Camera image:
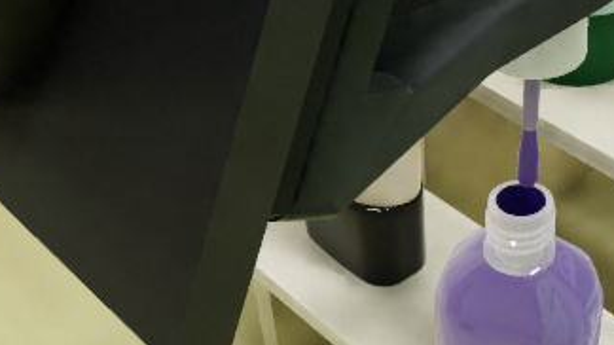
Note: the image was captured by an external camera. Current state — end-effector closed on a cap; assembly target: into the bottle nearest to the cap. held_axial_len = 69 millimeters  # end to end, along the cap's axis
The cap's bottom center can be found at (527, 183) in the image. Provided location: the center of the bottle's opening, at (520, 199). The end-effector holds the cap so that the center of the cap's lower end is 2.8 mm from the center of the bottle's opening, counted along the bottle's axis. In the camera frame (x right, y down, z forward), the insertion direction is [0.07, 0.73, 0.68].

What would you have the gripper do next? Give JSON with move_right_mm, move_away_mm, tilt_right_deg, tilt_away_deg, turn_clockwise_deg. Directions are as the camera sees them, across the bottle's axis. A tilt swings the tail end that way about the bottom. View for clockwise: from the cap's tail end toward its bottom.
{"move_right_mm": -1.1, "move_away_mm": -1.4, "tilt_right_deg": -1, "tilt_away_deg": -1, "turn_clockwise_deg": 0}
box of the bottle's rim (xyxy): [496, 183, 545, 215]
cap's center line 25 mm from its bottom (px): (532, 65)
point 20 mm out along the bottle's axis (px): (523, 110)
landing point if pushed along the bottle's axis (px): (526, 194)
